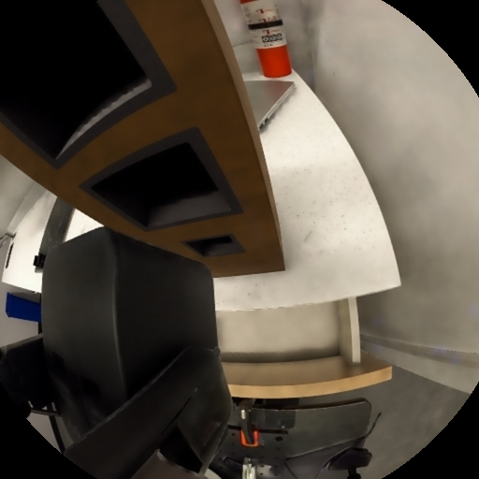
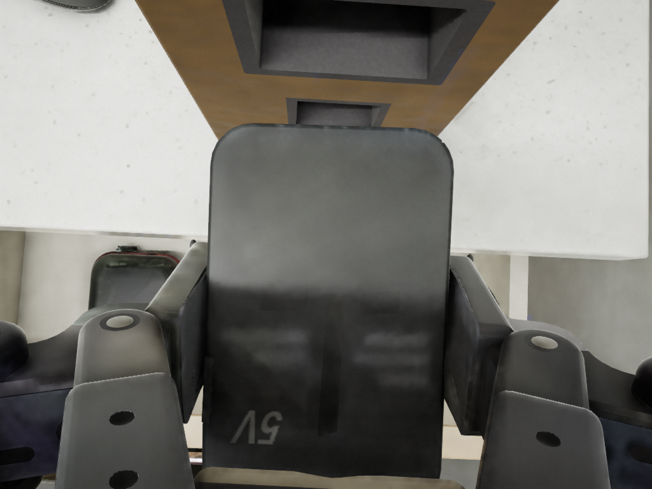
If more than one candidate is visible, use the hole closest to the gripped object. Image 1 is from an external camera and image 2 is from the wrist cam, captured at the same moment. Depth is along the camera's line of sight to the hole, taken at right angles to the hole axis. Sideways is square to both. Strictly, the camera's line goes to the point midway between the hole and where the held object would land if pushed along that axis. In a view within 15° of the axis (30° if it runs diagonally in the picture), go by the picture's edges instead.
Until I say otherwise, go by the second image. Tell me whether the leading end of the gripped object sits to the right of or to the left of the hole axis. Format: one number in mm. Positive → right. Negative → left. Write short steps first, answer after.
Leading end at (333, 139), hole at (349, 43)
Gap along the axis ≈ 27.5 mm
Pushed straight in, it lands at (339, 23)
Its miss has a component of 11.1 px left
Scale that way ≈ 4.13 px/mm
Offset = 11.1 / 4.13 = 2.7 mm
=> -2.7
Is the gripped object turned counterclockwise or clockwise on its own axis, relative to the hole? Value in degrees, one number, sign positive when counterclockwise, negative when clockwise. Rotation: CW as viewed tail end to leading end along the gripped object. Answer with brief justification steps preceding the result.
Across its leading end, its midline runs from (246, 135) to (421, 142)
Matched to the hole, that would run from (246, 135) to (420, 143)
So it's rolled about 1° counterclockwise
=> 1
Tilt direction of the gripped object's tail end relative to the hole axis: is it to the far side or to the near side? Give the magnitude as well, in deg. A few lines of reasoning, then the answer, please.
Leading end at (333, 139)
50 mm back along its center line: (325, 355)
If it were straight, that would be at (323, 359)
The difference has a component of 3.0 px to the far side
At about 0.56 px/mm, that's 3.0 / 0.56 = 5.4 mm
Its tail end leans asin(5.4 / 50) = 6° that way, so its leading end points to the near side
=> far side, 6 degrees
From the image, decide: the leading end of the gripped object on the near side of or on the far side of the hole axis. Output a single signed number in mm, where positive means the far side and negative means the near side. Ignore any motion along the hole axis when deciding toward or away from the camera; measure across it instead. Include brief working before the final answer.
The second image: leading end at (333, 139), hole at (349, 43)
The first image: leading end at (122, 254), hole at (159, 197)
Let g be the gap along the axis, d the offset away from the second image's camera, and s the offset to the right in the second image
s ≈ -2.7 mm
In the second image it looks 20.8 mm out along the axis: 0.91 g + 0.41 d = 20.8
In the first image it looks -9.3 mm across the axis (right is positive): 0.72 d + 0.7 s = -9.3
Solving: g = 27.5 mm, d = -10.3 mm
=> -10.3
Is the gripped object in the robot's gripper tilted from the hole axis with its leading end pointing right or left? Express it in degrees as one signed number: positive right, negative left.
0
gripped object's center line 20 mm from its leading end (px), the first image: (121, 317)
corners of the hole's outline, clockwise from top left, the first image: (89, 187), (188, 140), (231, 210), (147, 228)
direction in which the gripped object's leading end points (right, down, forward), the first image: [-0.08, -0.95, 0.30]
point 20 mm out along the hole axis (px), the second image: (346, 121)
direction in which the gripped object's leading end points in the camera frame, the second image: [0.04, -1.00, -0.03]
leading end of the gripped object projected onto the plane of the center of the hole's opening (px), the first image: (138, 185)
